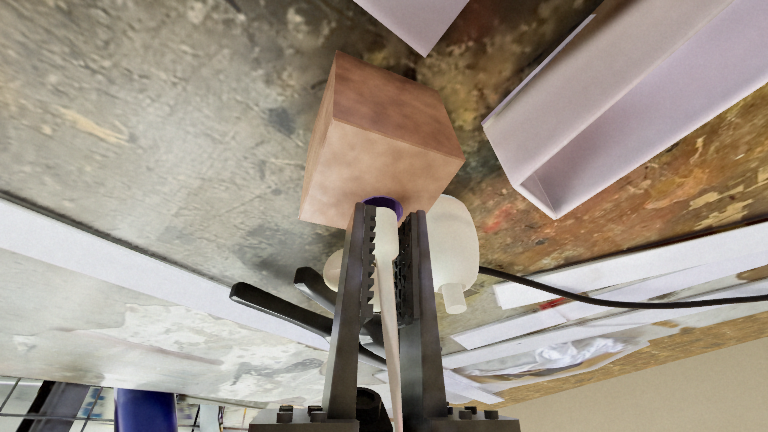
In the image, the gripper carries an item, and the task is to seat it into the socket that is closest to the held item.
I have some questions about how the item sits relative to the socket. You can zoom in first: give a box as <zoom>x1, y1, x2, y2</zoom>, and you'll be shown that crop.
<zoom>330, 110, 550, 330</zoom>
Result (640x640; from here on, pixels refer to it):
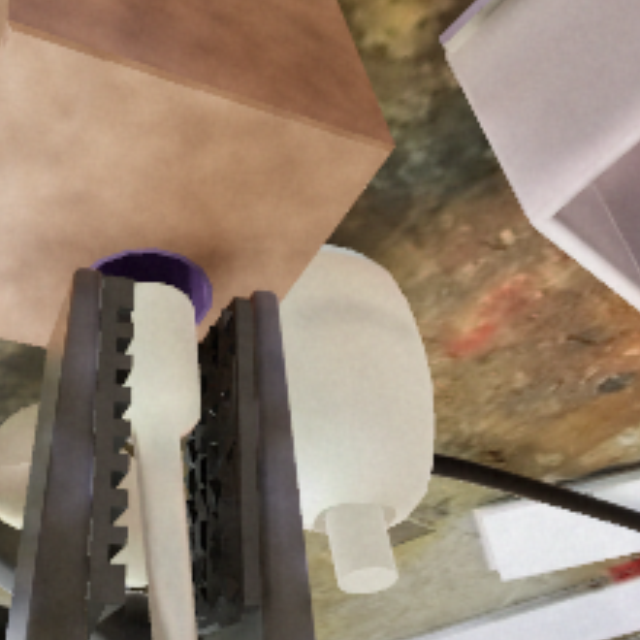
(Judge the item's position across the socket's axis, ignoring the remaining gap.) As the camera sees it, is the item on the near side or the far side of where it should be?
the near side
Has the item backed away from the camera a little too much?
No
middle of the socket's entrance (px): (141, 300)
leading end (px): (144, 317)
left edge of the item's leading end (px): (93, 322)
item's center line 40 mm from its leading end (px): (167, 577)
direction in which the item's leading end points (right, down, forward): [-0.08, -0.72, 0.68]
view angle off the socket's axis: 47 degrees
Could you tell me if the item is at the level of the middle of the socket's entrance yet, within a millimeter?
no
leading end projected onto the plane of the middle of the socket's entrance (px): (141, 291)
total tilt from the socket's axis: 1 degree
